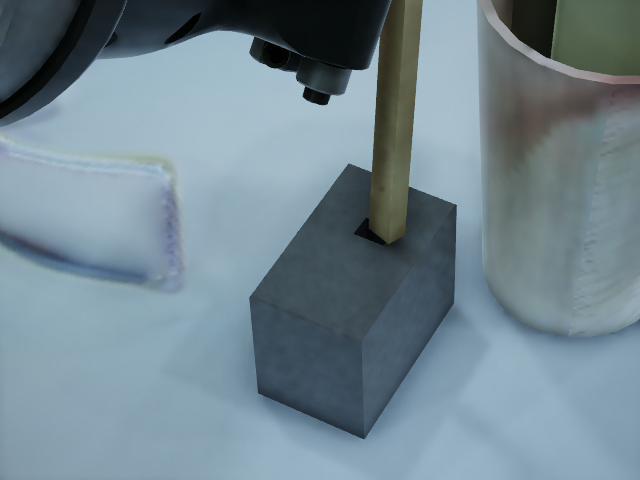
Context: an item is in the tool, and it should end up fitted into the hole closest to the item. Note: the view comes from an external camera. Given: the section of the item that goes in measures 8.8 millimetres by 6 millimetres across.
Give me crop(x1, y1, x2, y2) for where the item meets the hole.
crop(310, 110, 470, 270)
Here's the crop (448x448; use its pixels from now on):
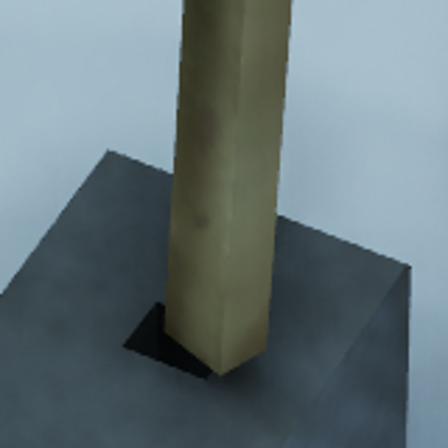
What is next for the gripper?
Tilt the item's upper end 3° left and 4° closer to the camera, pivoting on its lower end. Roll it 20° counterclockwise, as seen from its upper end. Move the item 3.4 mm left and 2.0 mm farther from the camera. Then push it straight in.
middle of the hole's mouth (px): (181, 340)
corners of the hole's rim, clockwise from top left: (154, 300), (240, 334), (207, 381), (121, 346)
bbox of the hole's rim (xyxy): [121, 300, 240, 381]
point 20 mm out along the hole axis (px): (178, 207)
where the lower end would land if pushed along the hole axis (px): (214, 355)
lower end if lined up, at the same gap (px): (180, 326)
